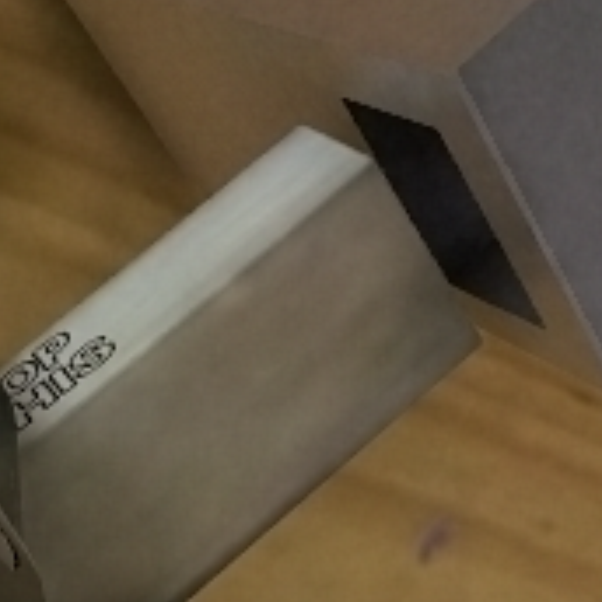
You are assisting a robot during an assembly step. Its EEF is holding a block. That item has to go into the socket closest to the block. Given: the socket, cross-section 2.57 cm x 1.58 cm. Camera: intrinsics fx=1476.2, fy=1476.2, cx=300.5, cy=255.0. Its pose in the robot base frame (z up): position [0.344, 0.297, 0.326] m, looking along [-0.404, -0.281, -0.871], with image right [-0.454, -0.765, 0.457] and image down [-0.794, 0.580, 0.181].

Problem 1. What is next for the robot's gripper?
Swing the block's back end 2.4° down in the image and 3.7° towards the camera, pivoting on its leading end. Move the block 1.9 mm down in the image and 5.8 mm towards the camera. Then guide it straight in.
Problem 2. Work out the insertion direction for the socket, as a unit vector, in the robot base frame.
[0.09, -1.00, 0.00]
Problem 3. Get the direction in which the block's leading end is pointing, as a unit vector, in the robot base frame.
[0.08, -0.99, 0.08]
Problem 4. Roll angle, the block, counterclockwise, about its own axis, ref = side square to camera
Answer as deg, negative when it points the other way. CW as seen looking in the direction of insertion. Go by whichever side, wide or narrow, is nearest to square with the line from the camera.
-32.6
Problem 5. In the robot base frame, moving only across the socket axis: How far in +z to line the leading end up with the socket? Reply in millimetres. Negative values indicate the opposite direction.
6.0
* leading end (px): [394, 232]
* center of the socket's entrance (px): [444, 213]
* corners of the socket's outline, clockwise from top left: [339, 95], [437, 128], [548, 331], [449, 284]
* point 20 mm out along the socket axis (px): [292, 353]
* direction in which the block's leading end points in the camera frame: [0.76, -0.63, 0.18]
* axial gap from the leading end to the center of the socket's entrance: 3.1 mm
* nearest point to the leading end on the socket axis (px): [421, 234]
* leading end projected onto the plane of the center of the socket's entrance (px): [416, 212]
